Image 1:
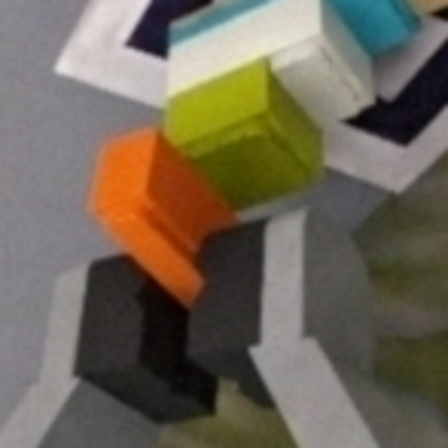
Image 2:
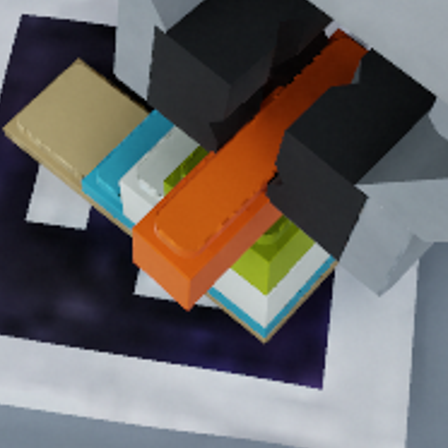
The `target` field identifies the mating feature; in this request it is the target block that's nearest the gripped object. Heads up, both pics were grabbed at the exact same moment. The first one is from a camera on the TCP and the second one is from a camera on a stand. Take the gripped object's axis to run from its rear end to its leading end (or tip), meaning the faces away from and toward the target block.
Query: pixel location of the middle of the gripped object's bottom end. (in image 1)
(199, 209)
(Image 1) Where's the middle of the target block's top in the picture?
(244, 175)
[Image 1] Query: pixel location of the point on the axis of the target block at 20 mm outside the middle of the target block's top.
(243, 306)
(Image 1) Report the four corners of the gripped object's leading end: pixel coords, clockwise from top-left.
(103, 143), (157, 126), (284, 268), (234, 279)
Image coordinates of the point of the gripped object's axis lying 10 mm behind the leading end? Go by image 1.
(189, 276)
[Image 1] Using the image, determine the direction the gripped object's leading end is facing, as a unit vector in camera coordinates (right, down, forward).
[0.15, -0.80, 0.59]
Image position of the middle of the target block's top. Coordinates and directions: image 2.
(258, 167)
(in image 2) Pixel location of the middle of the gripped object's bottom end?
(261, 184)
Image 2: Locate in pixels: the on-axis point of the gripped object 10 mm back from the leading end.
(268, 145)
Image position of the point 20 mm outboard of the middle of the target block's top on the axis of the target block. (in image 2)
(263, 73)
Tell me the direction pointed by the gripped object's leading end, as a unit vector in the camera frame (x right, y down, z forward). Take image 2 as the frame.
[0.06, 0.50, 0.86]
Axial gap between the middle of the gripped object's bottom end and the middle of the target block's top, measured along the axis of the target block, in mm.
7.1 mm
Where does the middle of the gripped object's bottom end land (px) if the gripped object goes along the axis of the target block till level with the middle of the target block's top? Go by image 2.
(259, 214)
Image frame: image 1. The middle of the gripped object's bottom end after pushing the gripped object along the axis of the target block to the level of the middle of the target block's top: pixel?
(201, 165)
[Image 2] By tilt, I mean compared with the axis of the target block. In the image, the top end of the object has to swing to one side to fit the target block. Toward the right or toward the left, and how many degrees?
Toward the left, 3°
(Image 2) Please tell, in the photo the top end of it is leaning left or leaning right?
right
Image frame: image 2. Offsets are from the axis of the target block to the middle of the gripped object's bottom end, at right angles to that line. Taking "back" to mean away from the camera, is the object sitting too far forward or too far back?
too far forward
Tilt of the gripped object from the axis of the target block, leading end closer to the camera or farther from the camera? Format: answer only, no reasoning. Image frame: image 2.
Farther
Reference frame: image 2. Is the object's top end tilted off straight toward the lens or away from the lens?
Toward the lens, 4 degrees.
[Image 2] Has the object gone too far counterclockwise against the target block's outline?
No
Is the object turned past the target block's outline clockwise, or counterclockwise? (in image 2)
clockwise
